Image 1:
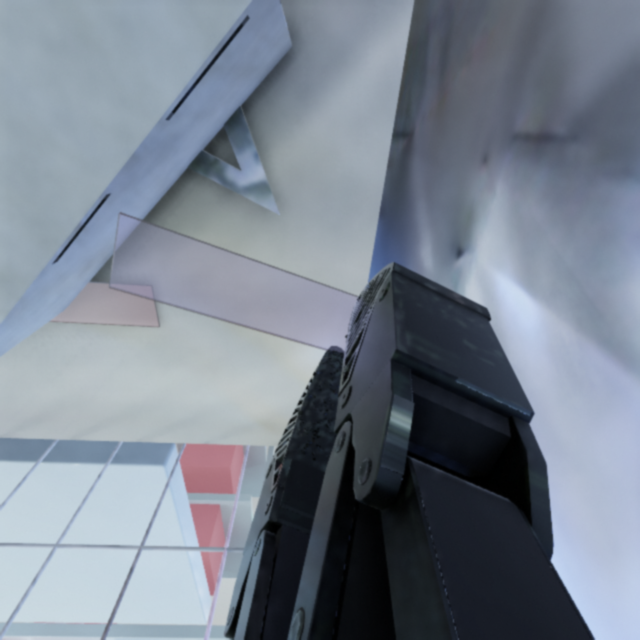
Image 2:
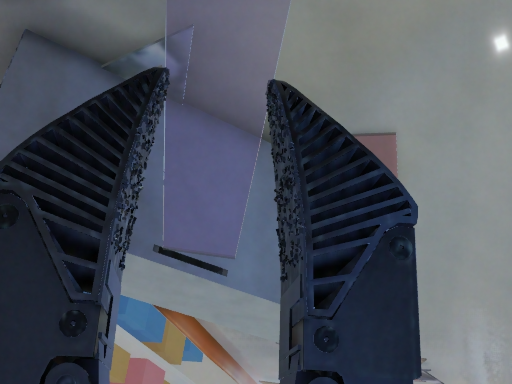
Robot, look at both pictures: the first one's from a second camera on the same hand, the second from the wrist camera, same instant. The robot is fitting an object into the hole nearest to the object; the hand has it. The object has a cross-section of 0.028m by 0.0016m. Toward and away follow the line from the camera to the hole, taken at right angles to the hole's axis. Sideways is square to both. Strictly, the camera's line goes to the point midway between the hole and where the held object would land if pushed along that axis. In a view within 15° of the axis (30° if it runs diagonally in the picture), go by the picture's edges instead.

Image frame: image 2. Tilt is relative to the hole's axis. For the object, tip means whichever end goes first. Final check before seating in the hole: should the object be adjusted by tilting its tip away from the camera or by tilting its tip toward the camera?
It should be adjusted by tilting its tip 12.7° toward the camera.

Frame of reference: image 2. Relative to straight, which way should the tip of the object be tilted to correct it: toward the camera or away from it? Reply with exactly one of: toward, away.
toward

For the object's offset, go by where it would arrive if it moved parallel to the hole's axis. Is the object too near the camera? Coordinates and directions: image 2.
Yes

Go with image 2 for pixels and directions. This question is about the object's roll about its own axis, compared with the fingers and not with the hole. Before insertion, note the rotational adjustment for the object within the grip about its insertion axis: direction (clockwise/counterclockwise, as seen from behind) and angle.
Counterclockwise, 4.1°

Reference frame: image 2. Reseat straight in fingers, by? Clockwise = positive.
-4.1°

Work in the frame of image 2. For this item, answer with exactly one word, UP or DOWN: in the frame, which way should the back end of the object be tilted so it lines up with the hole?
DOWN

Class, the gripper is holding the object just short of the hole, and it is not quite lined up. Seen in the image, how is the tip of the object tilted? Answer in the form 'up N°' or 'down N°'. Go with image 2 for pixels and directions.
down 22.4°

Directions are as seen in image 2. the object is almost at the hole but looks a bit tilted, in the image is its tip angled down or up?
its tip is angled down.
